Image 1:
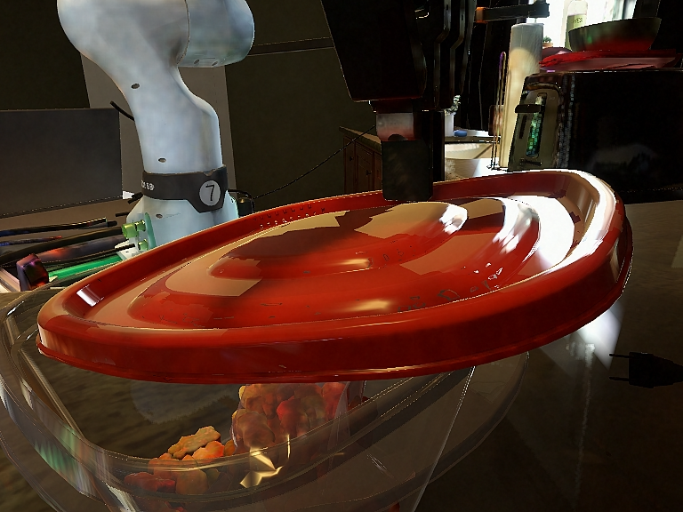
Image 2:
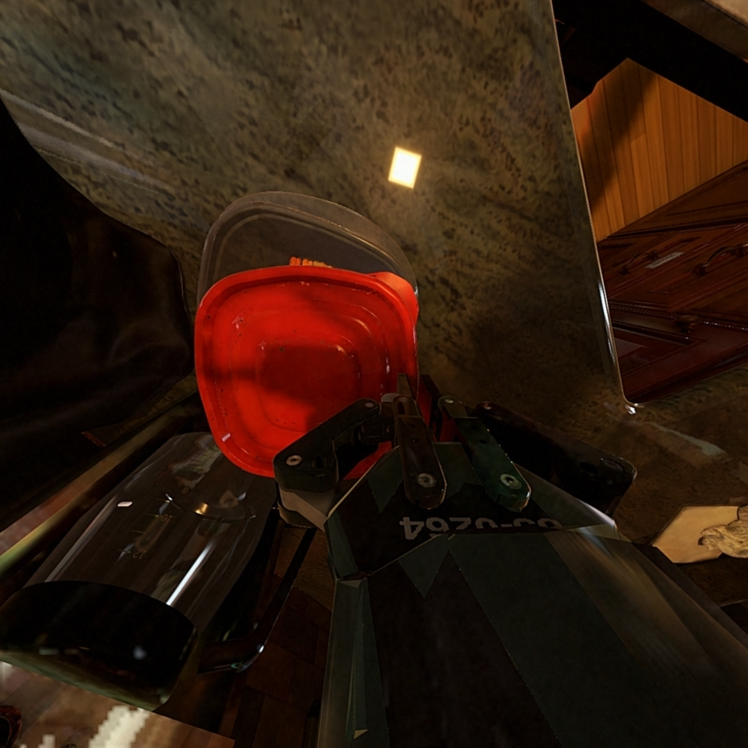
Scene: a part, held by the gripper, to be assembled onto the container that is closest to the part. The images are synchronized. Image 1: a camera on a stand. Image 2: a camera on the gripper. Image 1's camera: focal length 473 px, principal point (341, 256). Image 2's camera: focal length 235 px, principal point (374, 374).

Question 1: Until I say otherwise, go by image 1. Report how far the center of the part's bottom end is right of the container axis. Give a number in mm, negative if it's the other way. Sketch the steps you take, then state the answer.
Leading end at (342, 250), container at (256, 290)
Gap along the axis ≈ 15.5 mm
Pushed straight on, it lands at (343, 293)
Its miss has a component of 86.6 px right
Scale that way ≈ 2.86 px/mm
Offset = 86.6 / 2.86 = 30.3 mm
So: 30.3
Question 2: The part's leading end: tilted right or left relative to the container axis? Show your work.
Leading end at (342, 250)
10 mm back along its center line: (336, 221)
If it were straight, that would be at (341, 221)
The difference has a component of 4.8 px left
At about 3.01 px/mm, that's 4.8 / 3.01 = 1.6 mm
Its tail end leans asin(1.6 / 10) = 9° that way, so its leading end points right
So: Right
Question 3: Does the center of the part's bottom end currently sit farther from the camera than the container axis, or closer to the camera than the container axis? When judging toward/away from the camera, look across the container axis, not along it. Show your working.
Image 1: leading end at (342, 250), container at (256, 290)
Image 2: leading end at (314, 379), container at (303, 334)
Let g be the gap along the axis, d the offset away from image 1's camera, and s the offset to the right in image 1
s ≈ 30.3 mm
In image 1 it looks 10.6 mm out along the axis: 0.93 g + 0.37 d - 0.03 s = 10.6
In image 2 it looks 17.7 mm out along the axis: 0.36 g - 0.92 d + 0.17 s = 17.7
Solving: g = 15.4 mm, d = -7.6 mm
So: Closer
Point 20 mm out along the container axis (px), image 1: (251, 236)
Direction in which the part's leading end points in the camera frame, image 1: [0.19, 0.95, 0.24]
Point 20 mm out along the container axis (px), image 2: (295, 341)
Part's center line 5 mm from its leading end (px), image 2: (313, 380)
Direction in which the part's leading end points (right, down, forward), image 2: [0.00, -0.24, 0.97]
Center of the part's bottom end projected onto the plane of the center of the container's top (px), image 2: (319, 370)
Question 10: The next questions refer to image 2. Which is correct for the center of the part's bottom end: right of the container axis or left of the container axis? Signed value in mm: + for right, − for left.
8.8
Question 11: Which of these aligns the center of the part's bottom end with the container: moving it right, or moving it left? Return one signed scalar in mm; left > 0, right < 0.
8.8
